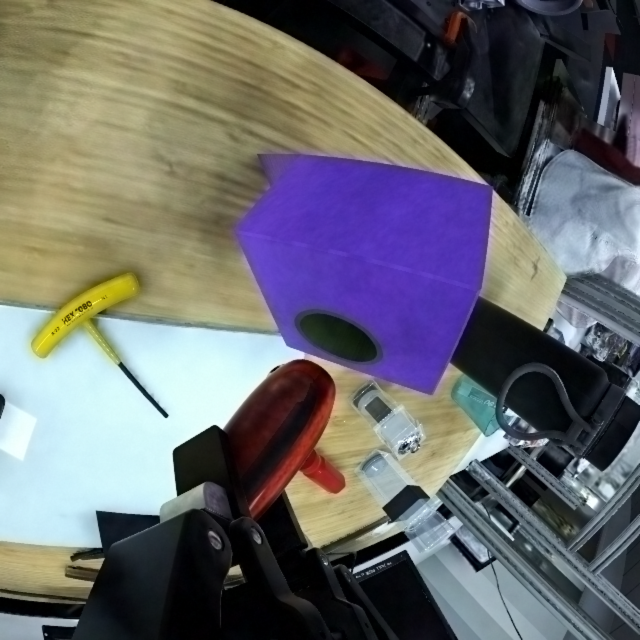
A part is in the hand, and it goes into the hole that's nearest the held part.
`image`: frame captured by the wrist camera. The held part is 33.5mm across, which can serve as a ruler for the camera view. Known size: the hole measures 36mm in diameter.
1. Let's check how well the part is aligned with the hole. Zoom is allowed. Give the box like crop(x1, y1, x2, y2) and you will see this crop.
crop(150, 180, 480, 510)
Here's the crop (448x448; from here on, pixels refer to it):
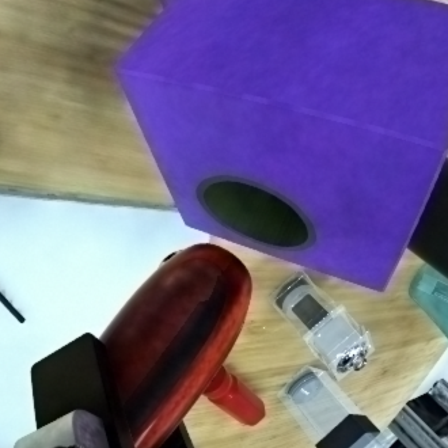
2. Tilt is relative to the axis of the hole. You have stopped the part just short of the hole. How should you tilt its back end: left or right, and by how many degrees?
Right, 9°
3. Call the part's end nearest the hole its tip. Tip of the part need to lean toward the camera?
Yes
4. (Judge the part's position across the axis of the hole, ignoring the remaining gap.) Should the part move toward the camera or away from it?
toward
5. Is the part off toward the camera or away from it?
away
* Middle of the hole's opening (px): (254,216)
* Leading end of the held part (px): (227,258)
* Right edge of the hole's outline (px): (306,240)
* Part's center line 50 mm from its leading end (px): (132,388)
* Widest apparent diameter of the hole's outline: 113 px
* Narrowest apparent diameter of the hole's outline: 48 px
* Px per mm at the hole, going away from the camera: 1.3
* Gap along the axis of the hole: 14 mm
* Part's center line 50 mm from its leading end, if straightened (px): (156,402)
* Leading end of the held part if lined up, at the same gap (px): (236,255)
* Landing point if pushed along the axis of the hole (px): (246,221)
